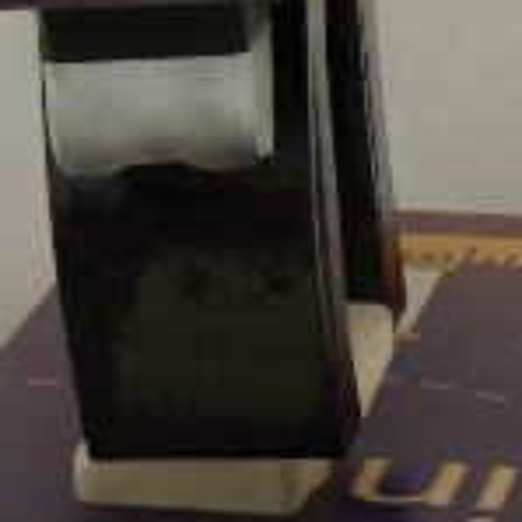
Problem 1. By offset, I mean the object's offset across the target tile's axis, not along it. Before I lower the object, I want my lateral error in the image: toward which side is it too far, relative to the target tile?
The right.
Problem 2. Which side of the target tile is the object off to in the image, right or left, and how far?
Right, 4.8 mm
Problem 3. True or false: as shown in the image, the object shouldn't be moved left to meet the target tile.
False
